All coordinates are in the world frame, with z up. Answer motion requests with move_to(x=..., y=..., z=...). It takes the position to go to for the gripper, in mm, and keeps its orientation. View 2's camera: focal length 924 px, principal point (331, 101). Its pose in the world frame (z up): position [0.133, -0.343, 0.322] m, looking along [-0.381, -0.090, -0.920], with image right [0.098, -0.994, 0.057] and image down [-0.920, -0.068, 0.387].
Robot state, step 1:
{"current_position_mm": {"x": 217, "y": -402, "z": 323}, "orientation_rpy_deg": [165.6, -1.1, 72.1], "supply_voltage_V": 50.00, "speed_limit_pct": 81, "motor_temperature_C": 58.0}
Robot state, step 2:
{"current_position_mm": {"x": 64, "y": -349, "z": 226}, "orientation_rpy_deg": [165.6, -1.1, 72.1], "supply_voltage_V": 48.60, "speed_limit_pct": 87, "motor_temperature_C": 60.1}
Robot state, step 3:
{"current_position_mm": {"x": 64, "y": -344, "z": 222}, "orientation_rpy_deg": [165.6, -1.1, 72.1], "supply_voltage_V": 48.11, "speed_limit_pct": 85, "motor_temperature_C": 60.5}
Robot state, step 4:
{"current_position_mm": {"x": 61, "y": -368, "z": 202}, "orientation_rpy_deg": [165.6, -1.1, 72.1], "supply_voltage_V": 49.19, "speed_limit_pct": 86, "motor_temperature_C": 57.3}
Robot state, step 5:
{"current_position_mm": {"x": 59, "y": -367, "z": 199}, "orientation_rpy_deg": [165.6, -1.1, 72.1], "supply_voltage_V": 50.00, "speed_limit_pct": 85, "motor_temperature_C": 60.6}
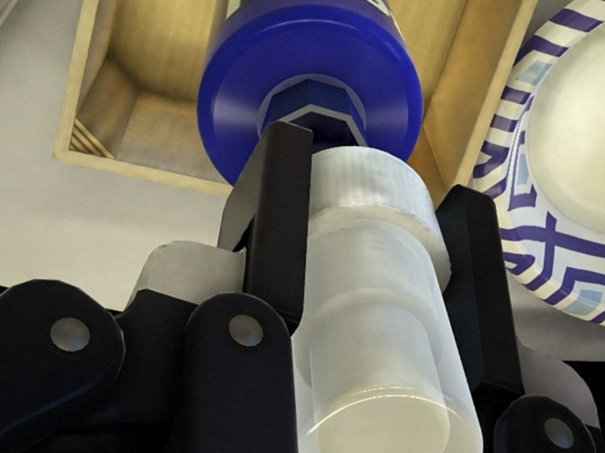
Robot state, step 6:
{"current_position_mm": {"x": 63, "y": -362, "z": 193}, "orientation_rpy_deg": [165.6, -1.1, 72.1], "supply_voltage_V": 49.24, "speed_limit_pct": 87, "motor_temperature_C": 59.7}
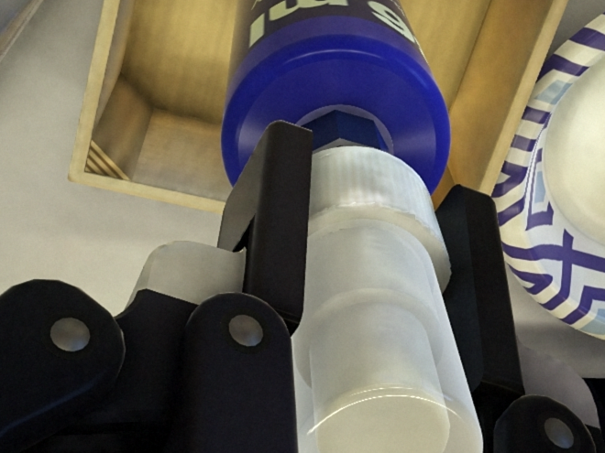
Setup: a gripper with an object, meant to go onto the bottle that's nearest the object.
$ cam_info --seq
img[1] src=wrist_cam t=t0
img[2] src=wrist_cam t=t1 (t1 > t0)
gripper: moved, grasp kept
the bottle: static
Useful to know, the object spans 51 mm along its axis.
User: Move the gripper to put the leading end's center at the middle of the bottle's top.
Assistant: move_to(x=51, y=-365, z=160)
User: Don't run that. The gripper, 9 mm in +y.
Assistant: move_to(x=63, y=-353, z=193)
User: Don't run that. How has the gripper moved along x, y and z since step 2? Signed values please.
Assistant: {"x": -1, "y": -13, "z": -33}
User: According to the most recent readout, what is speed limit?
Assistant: 87%
